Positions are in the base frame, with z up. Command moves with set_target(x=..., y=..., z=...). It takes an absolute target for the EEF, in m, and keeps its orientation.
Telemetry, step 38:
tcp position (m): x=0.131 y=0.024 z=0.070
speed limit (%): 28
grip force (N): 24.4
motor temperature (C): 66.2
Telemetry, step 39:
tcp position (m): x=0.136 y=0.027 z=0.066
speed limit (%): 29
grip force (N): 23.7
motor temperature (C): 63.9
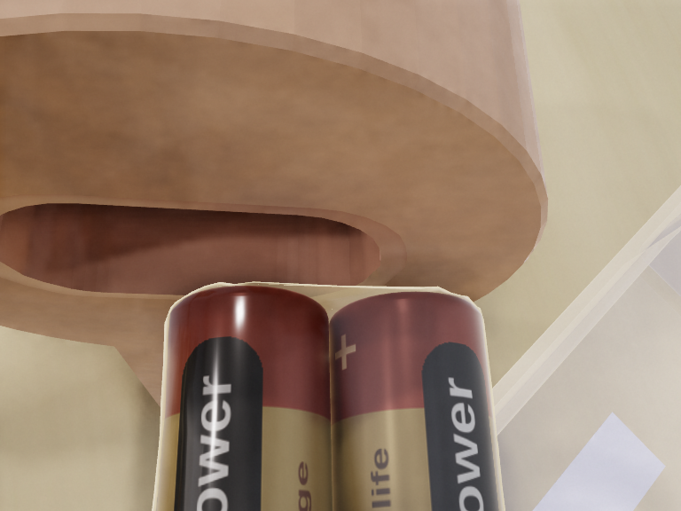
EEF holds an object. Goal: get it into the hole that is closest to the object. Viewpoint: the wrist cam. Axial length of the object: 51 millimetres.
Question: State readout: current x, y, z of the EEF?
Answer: x=0.136 y=0.027 z=0.066
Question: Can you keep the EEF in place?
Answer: set_target(x=0.136, y=0.027, z=0.066)
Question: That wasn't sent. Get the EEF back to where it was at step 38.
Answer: set_target(x=0.131, y=0.024, z=0.070)
